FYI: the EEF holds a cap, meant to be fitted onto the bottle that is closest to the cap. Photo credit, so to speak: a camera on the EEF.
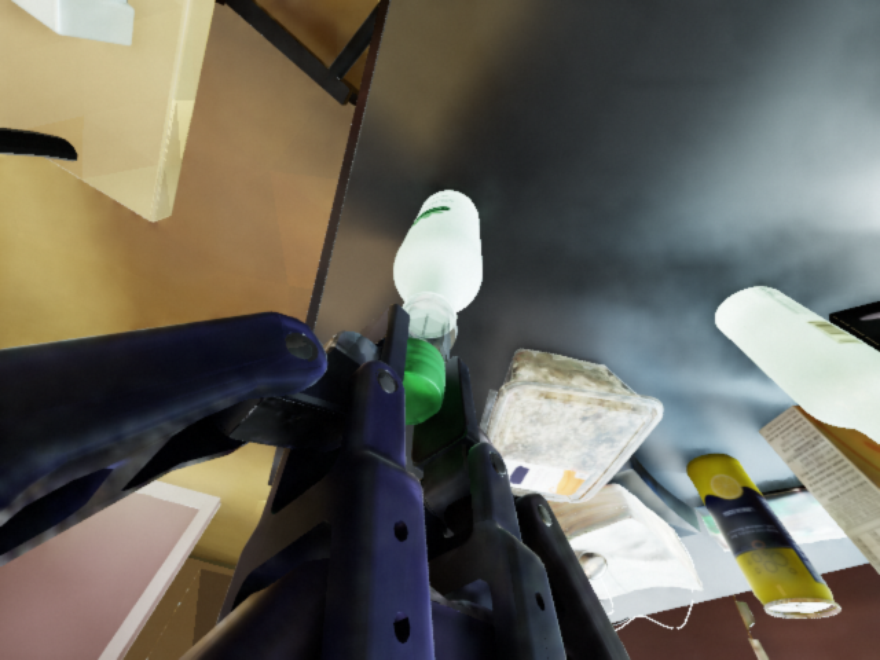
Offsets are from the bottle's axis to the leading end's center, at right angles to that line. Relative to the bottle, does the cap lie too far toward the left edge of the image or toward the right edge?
It lies too far toward the left edge.
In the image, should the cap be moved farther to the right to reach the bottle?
Yes
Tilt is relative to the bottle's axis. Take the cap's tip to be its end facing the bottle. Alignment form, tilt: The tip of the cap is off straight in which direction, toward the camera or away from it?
The tip is off straight by 3° away from the camera.
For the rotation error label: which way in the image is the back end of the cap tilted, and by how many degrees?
Right, 4°
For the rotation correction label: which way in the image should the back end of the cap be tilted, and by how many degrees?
Left, 4°
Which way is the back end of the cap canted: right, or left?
It's canted right.
